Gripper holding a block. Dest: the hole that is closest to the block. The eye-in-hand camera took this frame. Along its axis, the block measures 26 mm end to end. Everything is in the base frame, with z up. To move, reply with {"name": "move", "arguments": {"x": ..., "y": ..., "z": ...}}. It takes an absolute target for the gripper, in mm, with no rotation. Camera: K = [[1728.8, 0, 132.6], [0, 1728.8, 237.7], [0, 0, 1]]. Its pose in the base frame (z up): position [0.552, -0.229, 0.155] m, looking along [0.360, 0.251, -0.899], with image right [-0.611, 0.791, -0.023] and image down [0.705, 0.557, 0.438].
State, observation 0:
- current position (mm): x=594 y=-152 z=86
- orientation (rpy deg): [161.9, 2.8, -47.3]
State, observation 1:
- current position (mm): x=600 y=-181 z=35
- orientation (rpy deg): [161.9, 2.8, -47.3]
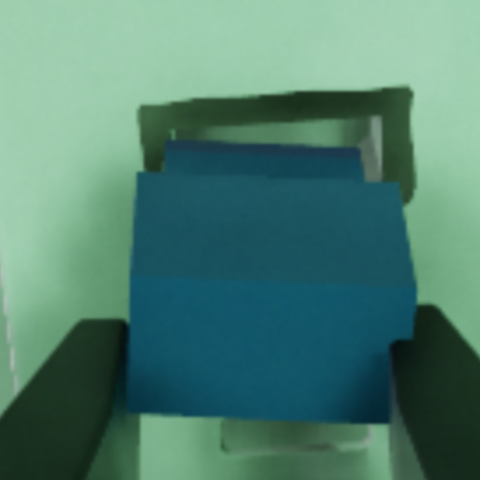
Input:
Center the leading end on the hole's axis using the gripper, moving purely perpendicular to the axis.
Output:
{"name": "move", "arguments": {"x": 599, "y": -179, "z": 35}}
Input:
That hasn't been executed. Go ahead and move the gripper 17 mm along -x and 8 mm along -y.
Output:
{"name": "move", "arguments": {"x": 583, "y": -189, "z": 35}}
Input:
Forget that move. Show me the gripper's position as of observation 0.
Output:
x=594 y=-152 z=86
